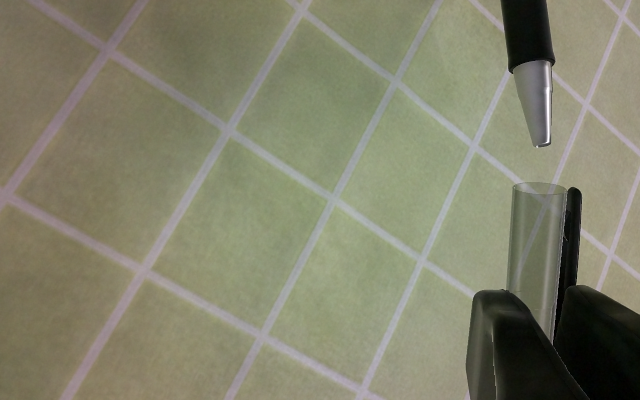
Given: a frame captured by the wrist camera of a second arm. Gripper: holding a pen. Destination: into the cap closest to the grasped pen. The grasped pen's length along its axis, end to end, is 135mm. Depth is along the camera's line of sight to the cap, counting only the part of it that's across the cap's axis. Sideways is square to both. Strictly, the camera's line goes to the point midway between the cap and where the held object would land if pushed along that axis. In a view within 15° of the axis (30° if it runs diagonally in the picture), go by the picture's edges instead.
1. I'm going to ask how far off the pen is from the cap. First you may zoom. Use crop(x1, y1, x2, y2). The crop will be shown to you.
crop(350, 0, 640, 290)
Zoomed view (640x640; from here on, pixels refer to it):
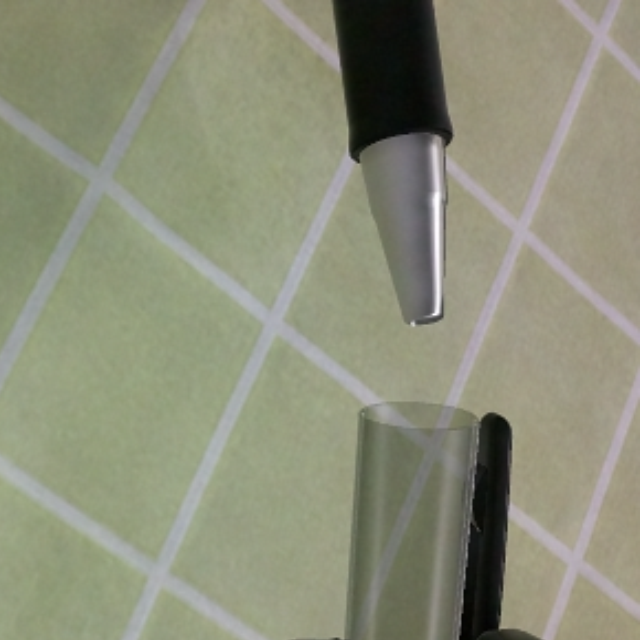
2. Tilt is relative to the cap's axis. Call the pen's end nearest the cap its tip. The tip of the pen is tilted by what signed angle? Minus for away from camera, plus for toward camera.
+22°
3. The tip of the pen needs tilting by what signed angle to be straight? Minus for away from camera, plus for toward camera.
-22°
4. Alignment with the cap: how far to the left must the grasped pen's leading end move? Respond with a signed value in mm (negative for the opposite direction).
-0.1
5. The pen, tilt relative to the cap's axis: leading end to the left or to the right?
Right
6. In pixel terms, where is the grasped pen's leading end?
(424, 321)
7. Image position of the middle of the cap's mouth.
(418, 415)
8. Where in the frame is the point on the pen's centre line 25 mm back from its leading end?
(387, 43)
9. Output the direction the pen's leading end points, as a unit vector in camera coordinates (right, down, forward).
[0.07, 0.99, -0.15]
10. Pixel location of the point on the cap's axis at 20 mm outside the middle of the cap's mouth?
(437, 177)
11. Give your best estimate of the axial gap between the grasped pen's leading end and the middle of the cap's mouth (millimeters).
8.0 mm
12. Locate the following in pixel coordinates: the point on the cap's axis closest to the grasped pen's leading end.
(425, 322)
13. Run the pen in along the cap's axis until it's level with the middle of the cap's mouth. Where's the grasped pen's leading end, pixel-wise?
(416, 414)
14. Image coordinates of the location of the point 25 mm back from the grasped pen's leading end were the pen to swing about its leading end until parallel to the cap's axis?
(449, 10)
